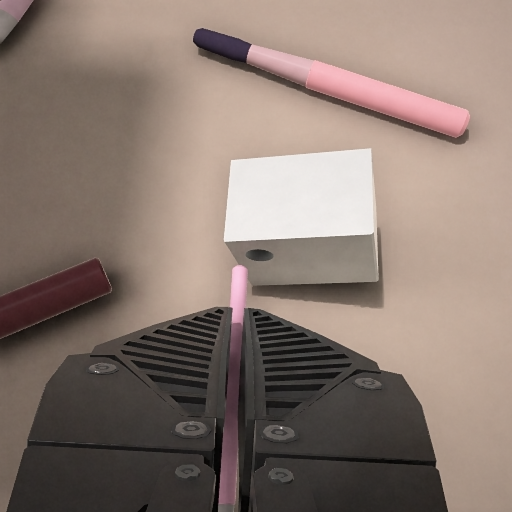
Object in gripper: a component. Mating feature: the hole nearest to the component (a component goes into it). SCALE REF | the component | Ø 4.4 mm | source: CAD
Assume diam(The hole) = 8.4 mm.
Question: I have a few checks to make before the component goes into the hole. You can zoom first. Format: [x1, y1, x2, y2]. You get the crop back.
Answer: [150, 210, 330, 390]
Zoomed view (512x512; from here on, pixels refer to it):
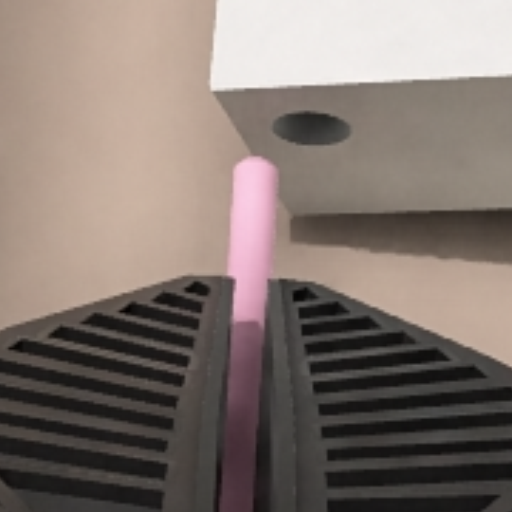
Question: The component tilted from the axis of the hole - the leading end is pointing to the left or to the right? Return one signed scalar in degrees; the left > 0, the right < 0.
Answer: 1
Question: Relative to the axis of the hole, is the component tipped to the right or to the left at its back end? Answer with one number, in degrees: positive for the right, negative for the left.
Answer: 1
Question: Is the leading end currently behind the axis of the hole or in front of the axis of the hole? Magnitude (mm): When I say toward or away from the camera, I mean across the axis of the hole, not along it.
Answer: 2.4 mm in front
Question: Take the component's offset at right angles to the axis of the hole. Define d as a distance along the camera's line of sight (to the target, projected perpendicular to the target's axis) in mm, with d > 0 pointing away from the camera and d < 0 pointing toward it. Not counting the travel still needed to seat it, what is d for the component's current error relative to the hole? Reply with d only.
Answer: -2.4
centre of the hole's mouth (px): (311, 129)
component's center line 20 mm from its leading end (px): (245, 354)
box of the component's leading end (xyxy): [234, 153, 278, 171]
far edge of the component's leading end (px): (256, 171)
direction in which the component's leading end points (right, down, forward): [0.04, -0.91, 0.42]
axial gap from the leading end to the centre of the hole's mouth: 5.2 mm
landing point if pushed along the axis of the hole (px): (260, 116)
